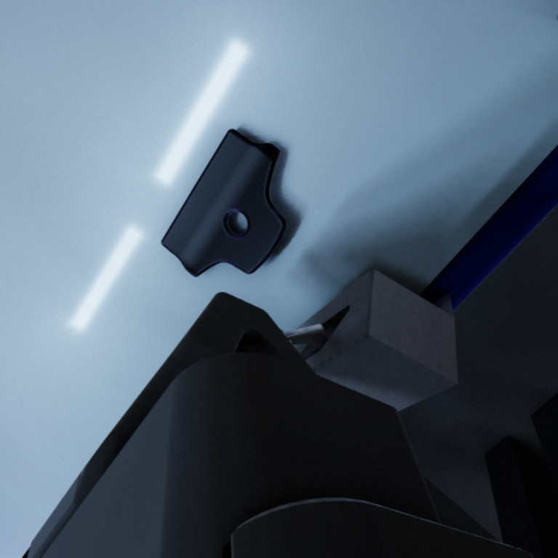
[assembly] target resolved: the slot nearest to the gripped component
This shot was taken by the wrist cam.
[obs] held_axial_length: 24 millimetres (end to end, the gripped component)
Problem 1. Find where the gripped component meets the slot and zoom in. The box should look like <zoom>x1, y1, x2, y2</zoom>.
<zoom>200, 290, 390, 480</zoom>
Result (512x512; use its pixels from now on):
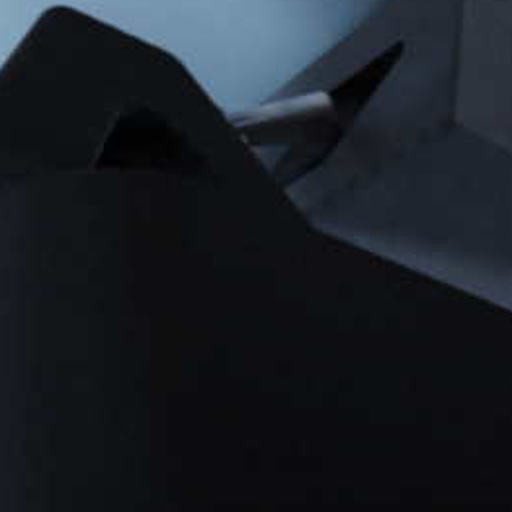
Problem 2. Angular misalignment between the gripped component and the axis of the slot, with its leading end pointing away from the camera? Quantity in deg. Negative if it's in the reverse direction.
-2
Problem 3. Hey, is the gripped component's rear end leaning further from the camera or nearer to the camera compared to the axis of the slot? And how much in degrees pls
further, 2°
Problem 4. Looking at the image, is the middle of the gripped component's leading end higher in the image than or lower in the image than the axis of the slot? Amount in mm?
lower, 7.4 mm
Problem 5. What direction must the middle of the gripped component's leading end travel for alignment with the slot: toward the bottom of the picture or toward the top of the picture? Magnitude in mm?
up, 7.4 mm
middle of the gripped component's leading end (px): [283, 192]
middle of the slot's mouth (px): [324, 128]
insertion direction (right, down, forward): [0.84, 0.46, 0.29]
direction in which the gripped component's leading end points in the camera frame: [0.83, 0.49, 0.26]
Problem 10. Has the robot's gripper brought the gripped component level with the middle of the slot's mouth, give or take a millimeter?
yes
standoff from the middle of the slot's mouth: 0.7 mm
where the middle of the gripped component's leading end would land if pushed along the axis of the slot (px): [289, 195]
